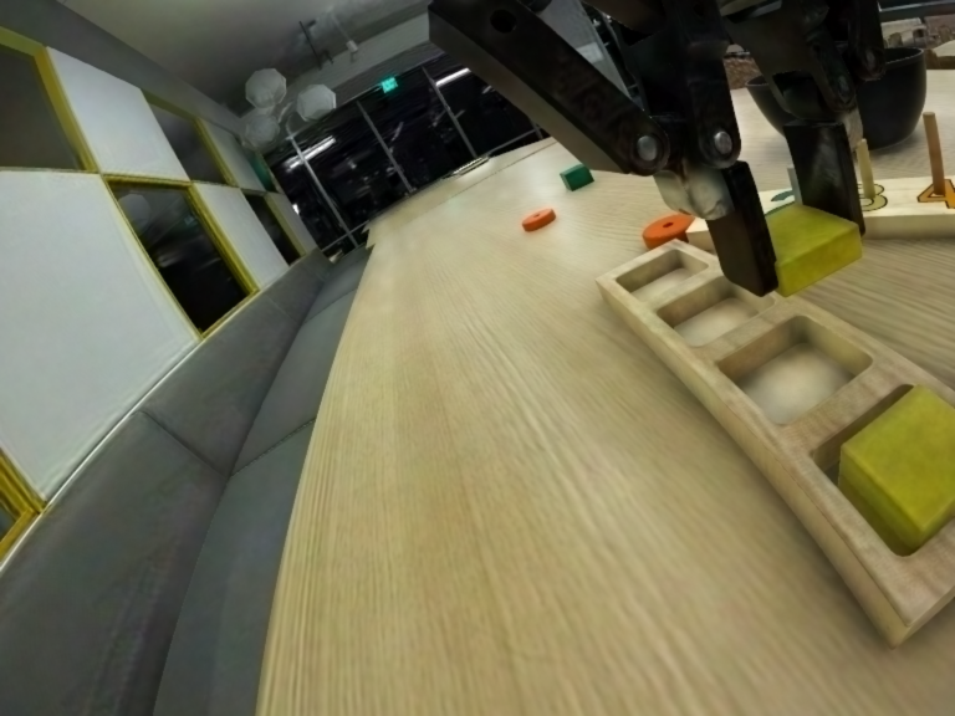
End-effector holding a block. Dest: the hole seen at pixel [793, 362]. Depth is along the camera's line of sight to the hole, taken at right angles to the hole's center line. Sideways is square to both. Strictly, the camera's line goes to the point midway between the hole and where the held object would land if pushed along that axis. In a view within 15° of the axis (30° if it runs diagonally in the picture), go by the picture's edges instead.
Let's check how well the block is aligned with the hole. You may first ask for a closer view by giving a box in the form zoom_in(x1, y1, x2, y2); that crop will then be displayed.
zoom_in(615, 120, 955, 460)
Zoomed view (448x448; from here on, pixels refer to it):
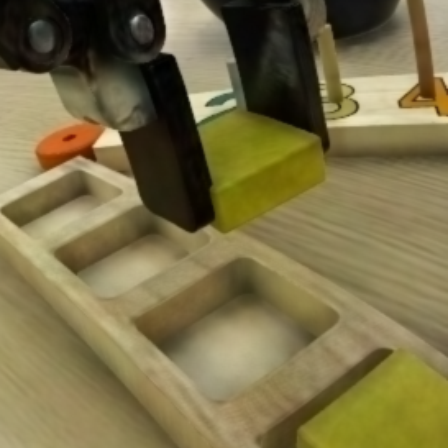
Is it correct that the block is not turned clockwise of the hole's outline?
No
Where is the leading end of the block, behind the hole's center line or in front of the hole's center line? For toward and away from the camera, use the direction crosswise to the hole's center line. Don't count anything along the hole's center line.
behind
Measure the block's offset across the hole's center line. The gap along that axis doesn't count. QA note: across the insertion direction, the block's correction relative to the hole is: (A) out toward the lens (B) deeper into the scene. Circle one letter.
A
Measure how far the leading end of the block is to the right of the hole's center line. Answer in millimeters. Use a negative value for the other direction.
6
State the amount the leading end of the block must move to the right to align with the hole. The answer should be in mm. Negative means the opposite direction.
-6
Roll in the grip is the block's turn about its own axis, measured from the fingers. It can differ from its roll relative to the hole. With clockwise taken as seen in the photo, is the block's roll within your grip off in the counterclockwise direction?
No
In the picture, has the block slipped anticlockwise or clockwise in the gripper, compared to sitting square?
clockwise
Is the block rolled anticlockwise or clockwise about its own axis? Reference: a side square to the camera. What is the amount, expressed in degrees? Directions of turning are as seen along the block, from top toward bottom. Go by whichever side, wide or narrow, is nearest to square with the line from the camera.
31° anticlockwise
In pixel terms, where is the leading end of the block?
(239,185)
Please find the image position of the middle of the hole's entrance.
(234,318)
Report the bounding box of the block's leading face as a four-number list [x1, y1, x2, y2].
[154, 144, 328, 237]
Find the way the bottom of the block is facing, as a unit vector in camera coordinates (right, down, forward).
[0.48, 0.78, 0.40]
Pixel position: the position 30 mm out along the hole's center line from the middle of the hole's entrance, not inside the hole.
(217,204)
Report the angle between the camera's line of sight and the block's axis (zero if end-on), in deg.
63
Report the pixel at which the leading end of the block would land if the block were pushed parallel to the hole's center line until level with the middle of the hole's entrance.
(252,276)
